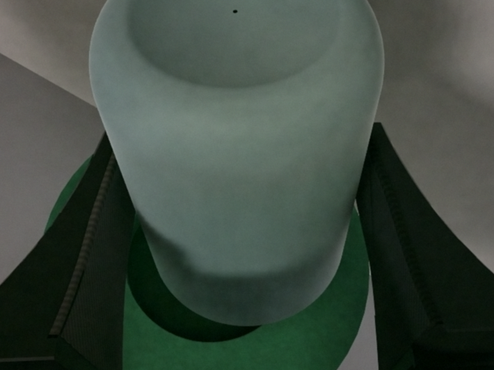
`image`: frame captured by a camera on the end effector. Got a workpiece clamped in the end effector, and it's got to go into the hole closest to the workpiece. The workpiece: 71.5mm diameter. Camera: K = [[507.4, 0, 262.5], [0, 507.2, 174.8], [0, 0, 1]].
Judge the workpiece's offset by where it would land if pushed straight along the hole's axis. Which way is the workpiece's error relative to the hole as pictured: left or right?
Right
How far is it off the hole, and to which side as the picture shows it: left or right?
11 mm to the right
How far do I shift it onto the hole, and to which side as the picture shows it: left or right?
11 mm to the left
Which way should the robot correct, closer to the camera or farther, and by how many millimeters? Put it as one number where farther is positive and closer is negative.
-3 mm
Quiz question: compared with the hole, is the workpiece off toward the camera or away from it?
Away from it
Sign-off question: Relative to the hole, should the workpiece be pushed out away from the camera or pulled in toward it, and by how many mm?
In toward the camera, 3 mm
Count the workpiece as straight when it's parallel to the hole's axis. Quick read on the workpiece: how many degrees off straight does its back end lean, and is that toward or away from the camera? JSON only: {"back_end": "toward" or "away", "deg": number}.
{"back_end": "away", "deg": 7.1}
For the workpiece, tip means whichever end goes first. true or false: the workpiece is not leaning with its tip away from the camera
true
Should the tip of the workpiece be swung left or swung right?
It should be swung left.
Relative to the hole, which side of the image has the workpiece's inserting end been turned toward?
Right
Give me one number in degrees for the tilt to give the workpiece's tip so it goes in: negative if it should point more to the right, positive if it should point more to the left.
+10.9°
